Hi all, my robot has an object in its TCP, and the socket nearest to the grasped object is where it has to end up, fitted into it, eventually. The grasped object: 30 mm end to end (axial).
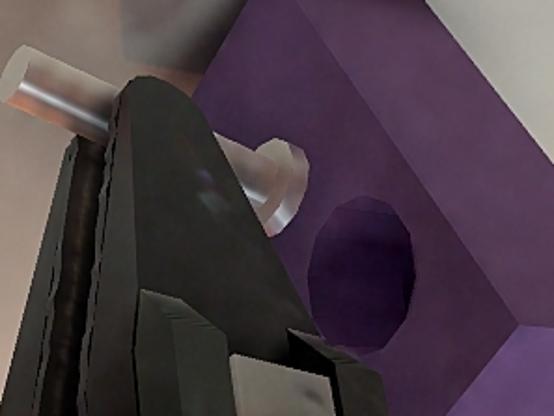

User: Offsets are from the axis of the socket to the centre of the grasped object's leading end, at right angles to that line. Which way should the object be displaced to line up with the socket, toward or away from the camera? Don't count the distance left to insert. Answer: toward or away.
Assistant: toward
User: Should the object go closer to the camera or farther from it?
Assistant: Closer
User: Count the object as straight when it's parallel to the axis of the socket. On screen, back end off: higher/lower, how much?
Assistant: Higher, 14.4°
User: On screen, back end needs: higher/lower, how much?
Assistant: Lower, 14.4°
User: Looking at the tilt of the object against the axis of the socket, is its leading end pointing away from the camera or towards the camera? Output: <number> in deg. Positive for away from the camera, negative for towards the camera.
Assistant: -5.8
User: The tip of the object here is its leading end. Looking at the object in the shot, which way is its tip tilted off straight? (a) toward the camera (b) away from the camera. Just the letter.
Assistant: a
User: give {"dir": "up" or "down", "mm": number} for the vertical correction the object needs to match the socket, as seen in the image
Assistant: {"dir": "down", "mm": 7}
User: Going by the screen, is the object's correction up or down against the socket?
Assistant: The correction is down on the screen.
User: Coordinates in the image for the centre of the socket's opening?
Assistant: (359, 275)
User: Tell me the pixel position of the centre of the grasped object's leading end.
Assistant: (277, 192)
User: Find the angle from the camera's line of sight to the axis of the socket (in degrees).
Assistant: 48.4 degrees
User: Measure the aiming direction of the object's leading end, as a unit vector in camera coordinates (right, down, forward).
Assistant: [0.79, 0.36, 0.49]
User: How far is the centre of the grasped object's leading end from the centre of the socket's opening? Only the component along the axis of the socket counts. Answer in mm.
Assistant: 6 mm
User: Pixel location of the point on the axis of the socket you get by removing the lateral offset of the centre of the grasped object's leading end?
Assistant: (311, 271)
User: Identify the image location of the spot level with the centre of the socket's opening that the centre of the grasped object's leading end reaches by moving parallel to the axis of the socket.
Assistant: (323, 198)
